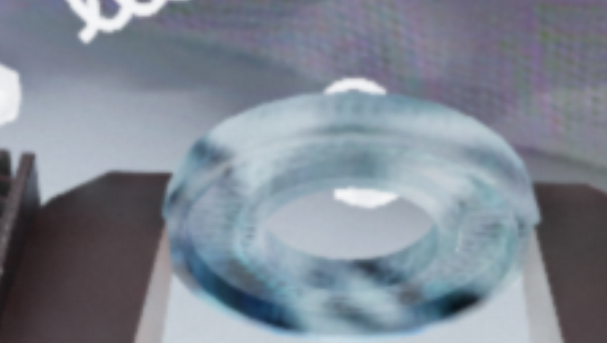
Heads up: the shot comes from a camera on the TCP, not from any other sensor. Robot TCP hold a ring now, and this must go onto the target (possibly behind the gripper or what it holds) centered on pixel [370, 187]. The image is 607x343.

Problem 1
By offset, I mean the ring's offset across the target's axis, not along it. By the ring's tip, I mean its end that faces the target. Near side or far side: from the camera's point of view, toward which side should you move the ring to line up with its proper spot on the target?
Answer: Far side
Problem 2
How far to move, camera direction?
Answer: 2 mm away from the camera.
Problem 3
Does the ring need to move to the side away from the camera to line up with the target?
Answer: Yes
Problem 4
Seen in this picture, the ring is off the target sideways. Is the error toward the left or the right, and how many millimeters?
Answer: Toward the left, 3 mm
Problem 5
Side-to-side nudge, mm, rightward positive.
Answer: 3 mm
